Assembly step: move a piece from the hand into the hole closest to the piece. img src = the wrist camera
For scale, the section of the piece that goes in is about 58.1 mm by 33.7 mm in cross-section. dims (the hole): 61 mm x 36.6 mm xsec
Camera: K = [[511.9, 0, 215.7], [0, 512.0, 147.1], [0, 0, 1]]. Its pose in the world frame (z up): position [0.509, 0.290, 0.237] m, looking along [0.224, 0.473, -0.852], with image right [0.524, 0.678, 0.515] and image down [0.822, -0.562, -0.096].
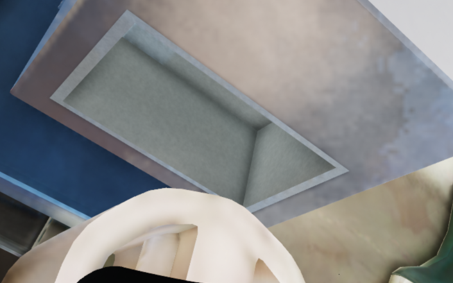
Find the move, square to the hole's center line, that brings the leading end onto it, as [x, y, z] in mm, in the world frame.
[-2.4, -1.8, -1.7]
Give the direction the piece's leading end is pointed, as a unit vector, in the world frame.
[-0.45, 0.86, -0.25]
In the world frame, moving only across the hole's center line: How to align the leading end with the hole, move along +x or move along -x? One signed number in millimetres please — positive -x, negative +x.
+2
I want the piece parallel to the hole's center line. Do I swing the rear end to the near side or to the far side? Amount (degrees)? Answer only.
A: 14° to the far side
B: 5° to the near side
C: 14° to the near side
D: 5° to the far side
B
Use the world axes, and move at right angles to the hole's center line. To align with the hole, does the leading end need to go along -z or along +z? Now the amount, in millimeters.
2 mm -z
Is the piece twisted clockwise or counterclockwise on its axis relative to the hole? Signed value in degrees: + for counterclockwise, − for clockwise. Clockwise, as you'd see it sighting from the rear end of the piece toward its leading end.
0
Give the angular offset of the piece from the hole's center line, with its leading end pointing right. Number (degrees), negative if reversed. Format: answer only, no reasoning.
0
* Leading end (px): (190, 220)
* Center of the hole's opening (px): (198, 134)
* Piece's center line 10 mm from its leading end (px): (179, 262)
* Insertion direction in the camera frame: [0.20, -0.78, 0.59]
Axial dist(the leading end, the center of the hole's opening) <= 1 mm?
No
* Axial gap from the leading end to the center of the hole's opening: 24 mm
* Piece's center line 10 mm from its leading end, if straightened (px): (179, 261)
